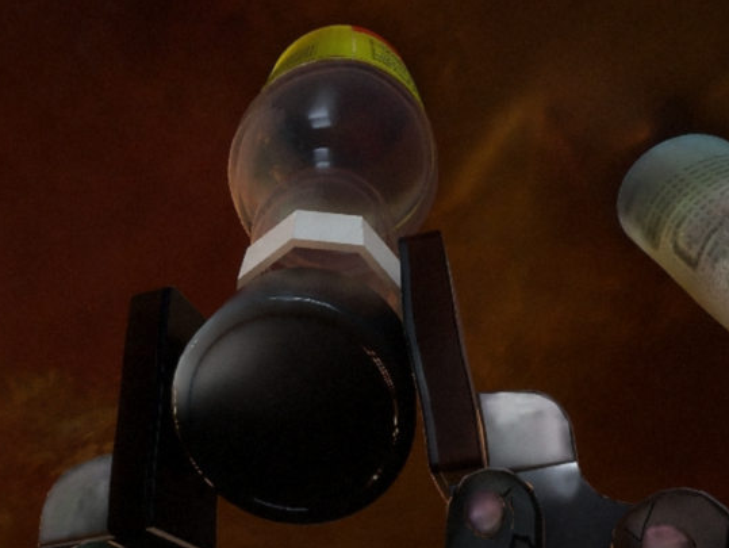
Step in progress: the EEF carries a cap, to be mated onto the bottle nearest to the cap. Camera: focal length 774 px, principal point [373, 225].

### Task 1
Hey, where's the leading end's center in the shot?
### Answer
[309, 368]
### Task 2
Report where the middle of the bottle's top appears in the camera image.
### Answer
[318, 319]
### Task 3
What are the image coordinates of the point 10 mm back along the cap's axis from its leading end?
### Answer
[299, 393]
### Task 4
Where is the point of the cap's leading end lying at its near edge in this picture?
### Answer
[320, 265]
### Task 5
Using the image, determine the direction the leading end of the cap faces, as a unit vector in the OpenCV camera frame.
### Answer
[0.07, -0.20, 0.98]
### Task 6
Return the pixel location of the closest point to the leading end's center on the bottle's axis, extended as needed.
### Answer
[317, 332]
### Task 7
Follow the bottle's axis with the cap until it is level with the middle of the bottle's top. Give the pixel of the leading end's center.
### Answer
[311, 354]
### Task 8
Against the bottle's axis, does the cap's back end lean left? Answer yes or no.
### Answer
yes
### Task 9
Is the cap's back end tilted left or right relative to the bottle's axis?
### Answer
left
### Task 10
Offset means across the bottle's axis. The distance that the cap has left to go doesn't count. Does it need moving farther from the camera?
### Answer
No.
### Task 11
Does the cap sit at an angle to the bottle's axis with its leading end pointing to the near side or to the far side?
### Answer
far side
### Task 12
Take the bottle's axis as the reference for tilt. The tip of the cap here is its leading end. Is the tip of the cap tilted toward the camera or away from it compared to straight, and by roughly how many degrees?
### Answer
Away from the camera, 9°
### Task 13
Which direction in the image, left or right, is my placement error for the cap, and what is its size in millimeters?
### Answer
Left, 0.8 mm
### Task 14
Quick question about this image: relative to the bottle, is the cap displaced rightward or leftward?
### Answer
It's displaced leftward.
